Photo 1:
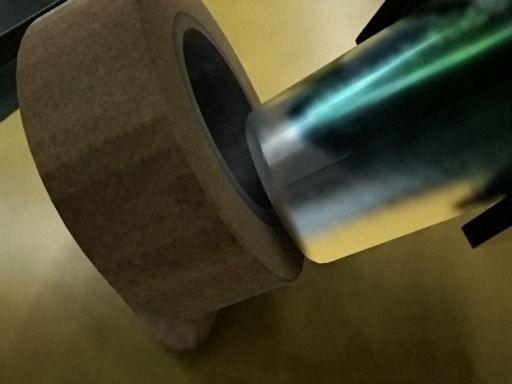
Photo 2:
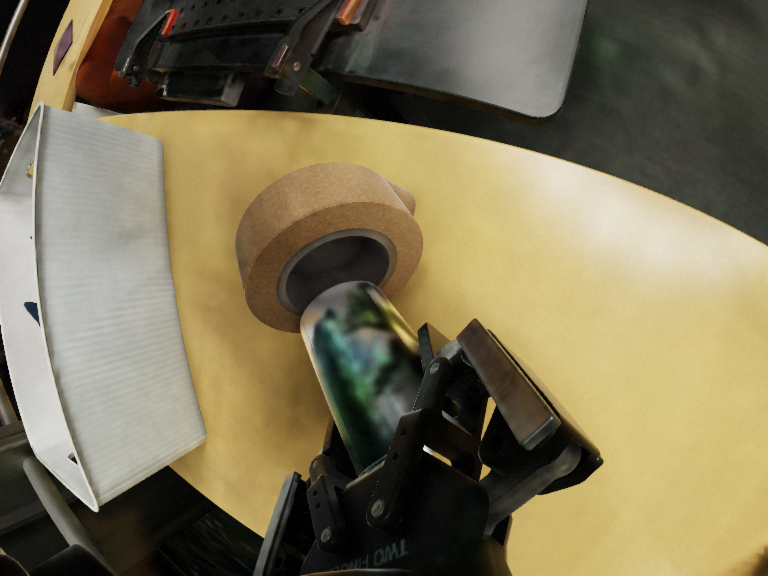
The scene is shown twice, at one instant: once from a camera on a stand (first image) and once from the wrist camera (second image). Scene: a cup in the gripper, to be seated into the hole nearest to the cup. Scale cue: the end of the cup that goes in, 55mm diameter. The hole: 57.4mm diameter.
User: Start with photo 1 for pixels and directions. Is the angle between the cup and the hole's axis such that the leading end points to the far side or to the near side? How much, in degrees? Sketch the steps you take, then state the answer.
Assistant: If it were straight, the cup would be seen about 77° from end-on
It's seen about 80° from end-on
Its rear end leans 80 - 77 = 3° to the far side, so its leading end points to the near side
Final answer: Near side, 3°
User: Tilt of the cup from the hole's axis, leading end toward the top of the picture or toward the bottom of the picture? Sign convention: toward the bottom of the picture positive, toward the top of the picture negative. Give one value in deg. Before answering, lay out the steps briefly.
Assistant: Leading end at [279, 190]
50 mm back along its center line: [433, 116]
If it were straight, that would be at [438, 124]
The difference has a component of 8.2 px toward the top of the picture
At about 3.49 px/mm, that's 8.2 / 3.49 = 2.3 mm
Its rear end leans asin(2.3 / 50) = 3° that way, so its leading end points toward the bottom of the picture
Final answer: +3
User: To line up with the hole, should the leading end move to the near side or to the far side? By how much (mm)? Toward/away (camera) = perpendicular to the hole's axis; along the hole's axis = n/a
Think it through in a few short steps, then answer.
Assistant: Photo 1: leading end at [279, 190], hole at [235, 120]
Photo 2: leading end at [339, 309], hole at [339, 278]
Let g be the gap along the axis, d the offset away from photo 1's camera, and s the offset downward in photo 1
s ≈ 24.7 mm
In photo 1 it looks 3.2 mm out along the axis: 0.97 g + 0.24 d - 0.02 s = 3.2
In photo 2 it looks -7.2 mm across the axis (right is positive): 0.83 d - 0.55 s = -7.2
Solving: g = 1.9 mm, d = 7.7 mm
Final answer: Near side, 7.7 mm
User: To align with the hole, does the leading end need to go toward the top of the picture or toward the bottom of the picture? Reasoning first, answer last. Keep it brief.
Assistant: Leading end at [279, 190], hole at [235, 120]
Gap along the axis ≈ 1.9 mm
Pushed straight in, it lands at [274, 193]
Its miss has a component of 82.2 px toward the bottom of the picture
Scale that way ≈ 3.33 px/mm
Offset = 82.2 / 3.33 = 24.7 mm
Final answer: Up
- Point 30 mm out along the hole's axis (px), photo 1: [330, 75]
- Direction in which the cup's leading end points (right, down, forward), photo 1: [-0.88, 0.43, 0.21]
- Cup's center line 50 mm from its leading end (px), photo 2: [379, 381]
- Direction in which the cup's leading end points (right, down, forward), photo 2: [-0.47, -0.70, 0.54]
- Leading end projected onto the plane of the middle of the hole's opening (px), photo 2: [338, 306]
